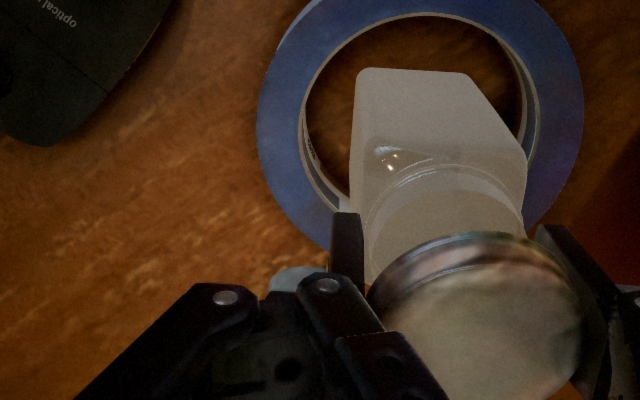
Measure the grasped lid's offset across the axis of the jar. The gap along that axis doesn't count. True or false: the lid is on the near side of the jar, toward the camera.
False
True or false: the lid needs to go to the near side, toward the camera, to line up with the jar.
True
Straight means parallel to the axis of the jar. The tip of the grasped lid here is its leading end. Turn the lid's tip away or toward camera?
away
